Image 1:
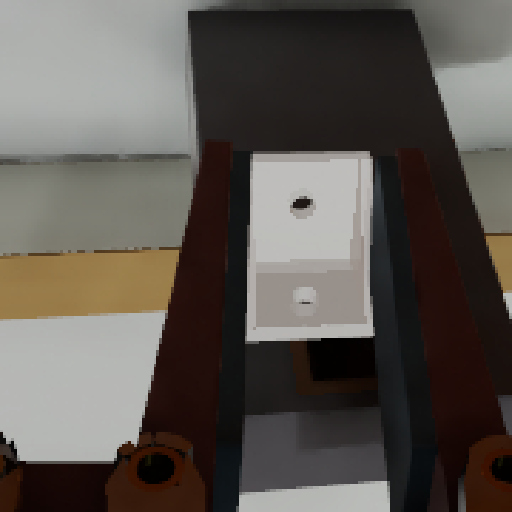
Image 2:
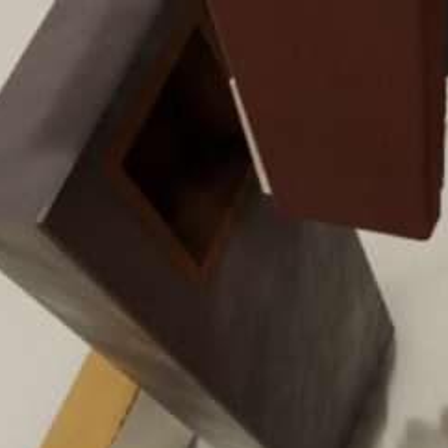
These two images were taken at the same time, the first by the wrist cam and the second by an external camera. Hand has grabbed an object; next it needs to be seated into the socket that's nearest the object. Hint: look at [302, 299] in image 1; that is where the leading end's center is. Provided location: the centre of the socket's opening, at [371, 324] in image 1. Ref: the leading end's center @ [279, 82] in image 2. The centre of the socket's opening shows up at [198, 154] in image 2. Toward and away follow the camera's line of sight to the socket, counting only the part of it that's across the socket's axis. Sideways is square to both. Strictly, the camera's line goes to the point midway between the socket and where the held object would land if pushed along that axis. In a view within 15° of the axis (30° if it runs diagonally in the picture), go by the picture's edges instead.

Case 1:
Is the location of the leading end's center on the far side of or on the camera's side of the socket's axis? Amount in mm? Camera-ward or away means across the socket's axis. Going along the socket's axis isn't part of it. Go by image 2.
8.5 mm to the far side
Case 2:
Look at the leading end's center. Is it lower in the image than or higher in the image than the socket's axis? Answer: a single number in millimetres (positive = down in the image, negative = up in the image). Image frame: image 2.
-9.0
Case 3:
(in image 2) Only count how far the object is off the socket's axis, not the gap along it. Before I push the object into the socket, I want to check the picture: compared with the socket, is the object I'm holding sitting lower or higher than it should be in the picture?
higher
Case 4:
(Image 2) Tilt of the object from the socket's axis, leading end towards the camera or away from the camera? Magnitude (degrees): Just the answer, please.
7° towards
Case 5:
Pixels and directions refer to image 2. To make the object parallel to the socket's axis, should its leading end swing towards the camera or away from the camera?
Away
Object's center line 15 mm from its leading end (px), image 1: [309, 223]
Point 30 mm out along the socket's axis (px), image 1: [393, 196]
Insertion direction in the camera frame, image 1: [-0.13, 0.81, 0.58]
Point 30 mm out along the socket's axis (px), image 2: [403, 163]
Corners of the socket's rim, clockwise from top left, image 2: [197, 22], [259, 146], [200, 269], [120, 164]
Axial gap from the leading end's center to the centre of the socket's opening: 7.7 mm
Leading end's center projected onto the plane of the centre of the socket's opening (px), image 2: [233, 83]
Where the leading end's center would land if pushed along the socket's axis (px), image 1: [298, 330]
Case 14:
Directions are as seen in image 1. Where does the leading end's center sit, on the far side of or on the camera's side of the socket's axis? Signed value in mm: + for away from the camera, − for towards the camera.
-3.4
